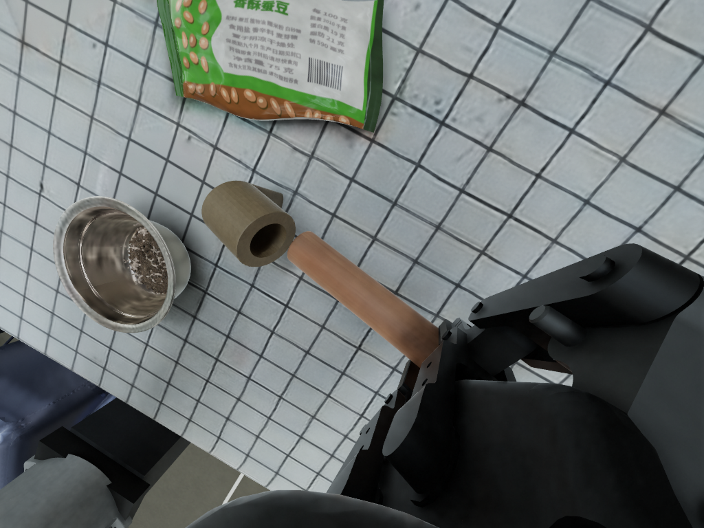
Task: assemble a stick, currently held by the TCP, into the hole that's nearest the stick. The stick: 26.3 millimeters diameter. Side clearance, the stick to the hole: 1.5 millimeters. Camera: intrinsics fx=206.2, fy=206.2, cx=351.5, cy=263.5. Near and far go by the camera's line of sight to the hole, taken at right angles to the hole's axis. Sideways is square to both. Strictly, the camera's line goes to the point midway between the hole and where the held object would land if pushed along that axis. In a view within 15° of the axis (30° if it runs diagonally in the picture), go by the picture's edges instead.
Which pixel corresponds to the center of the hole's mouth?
(269, 241)
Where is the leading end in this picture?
(299, 245)
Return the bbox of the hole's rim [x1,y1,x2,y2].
[249, 223, 286, 257]
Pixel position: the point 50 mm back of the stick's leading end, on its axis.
(353, 287)
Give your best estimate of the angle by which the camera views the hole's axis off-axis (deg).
51°
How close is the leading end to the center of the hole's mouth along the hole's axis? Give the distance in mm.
18 mm
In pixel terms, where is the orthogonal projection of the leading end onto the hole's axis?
(284, 255)
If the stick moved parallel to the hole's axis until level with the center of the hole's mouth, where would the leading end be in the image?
(284, 231)
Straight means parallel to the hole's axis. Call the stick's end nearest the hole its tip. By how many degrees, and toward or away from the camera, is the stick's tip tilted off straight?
8 degrees, toward the camera.
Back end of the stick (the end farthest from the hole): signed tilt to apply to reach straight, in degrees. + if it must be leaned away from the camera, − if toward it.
-8°
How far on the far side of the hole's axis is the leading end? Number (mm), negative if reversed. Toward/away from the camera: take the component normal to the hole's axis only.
+4
